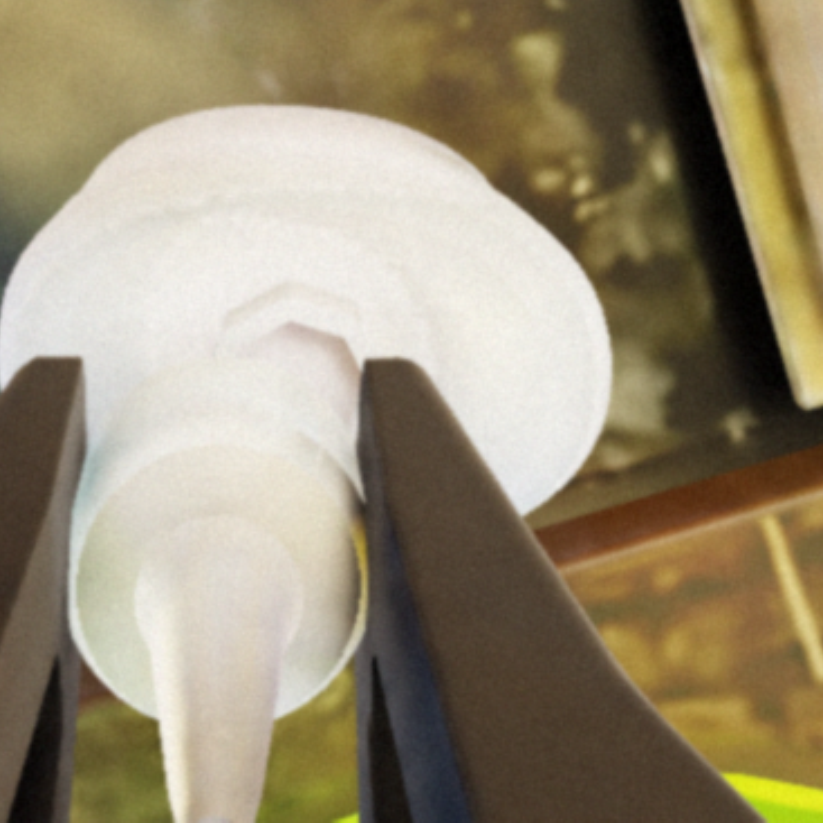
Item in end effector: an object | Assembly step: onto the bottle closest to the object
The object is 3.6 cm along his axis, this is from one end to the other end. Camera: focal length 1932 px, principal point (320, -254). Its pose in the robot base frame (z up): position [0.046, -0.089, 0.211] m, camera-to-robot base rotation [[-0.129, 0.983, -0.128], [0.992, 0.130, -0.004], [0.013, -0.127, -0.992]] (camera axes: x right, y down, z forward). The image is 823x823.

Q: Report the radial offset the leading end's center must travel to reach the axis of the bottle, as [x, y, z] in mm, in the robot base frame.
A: [-3.5, 3.9, 0.0]
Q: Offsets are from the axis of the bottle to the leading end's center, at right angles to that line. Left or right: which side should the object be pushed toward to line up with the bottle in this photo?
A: right
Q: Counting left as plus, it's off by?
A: 4 mm
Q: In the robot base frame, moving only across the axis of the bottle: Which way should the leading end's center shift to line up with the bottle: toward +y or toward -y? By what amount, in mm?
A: +y, 4 mm
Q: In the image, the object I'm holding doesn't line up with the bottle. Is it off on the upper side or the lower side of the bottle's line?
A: lower
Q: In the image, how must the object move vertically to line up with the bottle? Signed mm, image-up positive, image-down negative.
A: +3 mm
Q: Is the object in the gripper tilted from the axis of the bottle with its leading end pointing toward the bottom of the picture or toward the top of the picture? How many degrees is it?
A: up, 6°
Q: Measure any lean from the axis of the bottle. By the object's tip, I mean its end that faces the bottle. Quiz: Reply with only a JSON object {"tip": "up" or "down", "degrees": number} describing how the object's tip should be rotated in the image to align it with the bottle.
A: {"tip": "down", "degrees": 6}
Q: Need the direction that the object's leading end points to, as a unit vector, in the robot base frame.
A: [-0.11, -0.05, -0.99]
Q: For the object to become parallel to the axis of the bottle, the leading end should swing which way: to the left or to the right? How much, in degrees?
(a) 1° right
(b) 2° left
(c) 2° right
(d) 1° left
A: c
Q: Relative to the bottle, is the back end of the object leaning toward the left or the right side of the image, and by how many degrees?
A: Toward the right side, 2 degrees
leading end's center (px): (220, 501)
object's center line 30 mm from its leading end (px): (215, 776)
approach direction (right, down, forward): [-0.01, 0.13, 0.99]
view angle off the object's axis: 20°
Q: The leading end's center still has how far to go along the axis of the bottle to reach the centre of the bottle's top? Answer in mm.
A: Hard to tell from nearly end-on: roughly 8 to 22 mm. A side view would help.
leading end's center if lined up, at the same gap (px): (297, 447)
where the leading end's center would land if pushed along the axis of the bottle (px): (228, 445)
